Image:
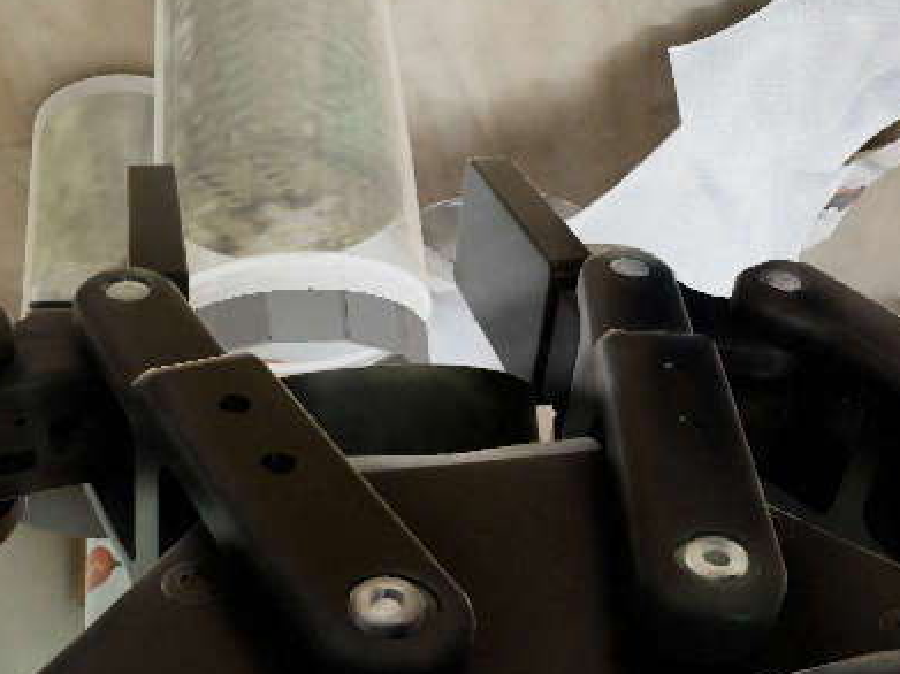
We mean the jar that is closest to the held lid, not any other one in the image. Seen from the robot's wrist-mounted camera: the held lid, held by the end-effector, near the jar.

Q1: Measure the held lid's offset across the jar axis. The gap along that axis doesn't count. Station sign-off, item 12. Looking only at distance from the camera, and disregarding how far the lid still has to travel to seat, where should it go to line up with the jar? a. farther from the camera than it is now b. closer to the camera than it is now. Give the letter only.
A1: a
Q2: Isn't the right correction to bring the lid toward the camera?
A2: No
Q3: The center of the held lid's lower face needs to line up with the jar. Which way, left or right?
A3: left
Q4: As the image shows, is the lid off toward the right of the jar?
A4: Yes
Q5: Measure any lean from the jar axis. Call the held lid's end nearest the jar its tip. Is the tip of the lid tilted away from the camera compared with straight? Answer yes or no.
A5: no
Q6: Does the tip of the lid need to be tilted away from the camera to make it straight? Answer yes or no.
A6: yes
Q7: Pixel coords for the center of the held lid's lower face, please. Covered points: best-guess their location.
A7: (347, 419)
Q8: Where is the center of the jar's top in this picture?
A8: (294, 392)
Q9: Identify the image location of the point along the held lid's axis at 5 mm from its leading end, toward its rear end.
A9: (350, 455)
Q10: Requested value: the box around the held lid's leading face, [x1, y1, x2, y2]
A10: [159, 362, 534, 461]
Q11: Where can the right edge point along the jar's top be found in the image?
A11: (429, 380)
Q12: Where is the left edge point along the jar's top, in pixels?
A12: (159, 402)
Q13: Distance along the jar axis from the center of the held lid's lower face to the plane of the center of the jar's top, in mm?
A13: 15.4 mm
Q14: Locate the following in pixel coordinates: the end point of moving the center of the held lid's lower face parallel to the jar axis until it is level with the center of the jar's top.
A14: (338, 316)
